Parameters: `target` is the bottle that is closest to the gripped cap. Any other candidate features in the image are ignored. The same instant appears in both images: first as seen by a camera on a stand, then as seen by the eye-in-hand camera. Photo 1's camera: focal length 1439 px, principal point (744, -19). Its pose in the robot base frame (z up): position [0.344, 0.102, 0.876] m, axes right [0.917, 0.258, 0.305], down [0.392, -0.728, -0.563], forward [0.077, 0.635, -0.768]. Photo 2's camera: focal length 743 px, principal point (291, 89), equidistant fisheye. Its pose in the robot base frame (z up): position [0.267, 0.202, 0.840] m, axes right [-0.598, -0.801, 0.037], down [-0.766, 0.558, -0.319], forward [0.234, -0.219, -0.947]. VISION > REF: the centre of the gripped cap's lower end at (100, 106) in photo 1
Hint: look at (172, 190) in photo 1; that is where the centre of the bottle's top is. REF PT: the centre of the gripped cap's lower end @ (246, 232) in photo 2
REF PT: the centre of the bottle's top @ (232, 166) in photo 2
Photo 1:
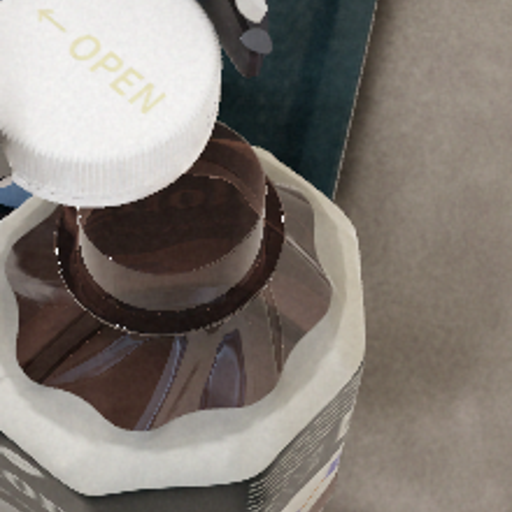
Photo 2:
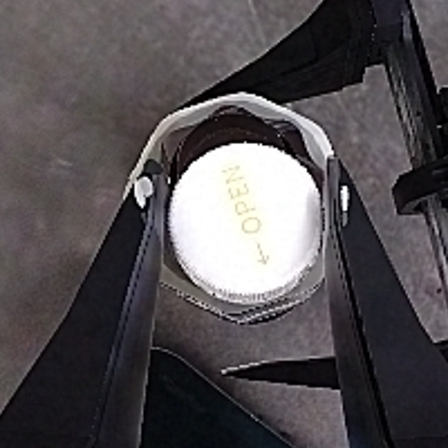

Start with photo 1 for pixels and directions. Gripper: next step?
Tilt the gripped cap's rear end 4° farther from the camera, pivoting on its lower end. Move the gripped cap 0.0087 m right and 0.0124 m closer to the camera. Then guide it straight on.
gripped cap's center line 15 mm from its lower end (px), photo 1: (99, 56)
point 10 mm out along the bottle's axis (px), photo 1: (172, 156)
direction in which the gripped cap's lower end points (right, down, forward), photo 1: [-0.34, 0.50, 0.79]
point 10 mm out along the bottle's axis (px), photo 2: (230, 155)
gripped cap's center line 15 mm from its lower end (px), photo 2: (245, 216)
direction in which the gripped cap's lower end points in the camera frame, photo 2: [-0.04, 0.39, 0.92]
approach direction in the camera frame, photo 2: [-0.04, 0.32, 0.95]
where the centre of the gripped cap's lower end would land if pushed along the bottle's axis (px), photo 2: (247, 234)
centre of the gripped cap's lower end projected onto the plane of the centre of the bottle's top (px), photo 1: (101, 117)
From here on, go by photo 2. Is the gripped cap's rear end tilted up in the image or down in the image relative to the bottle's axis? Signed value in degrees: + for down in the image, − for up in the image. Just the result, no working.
-4
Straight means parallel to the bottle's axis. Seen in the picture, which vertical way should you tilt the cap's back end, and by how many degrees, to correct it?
Down, 4°
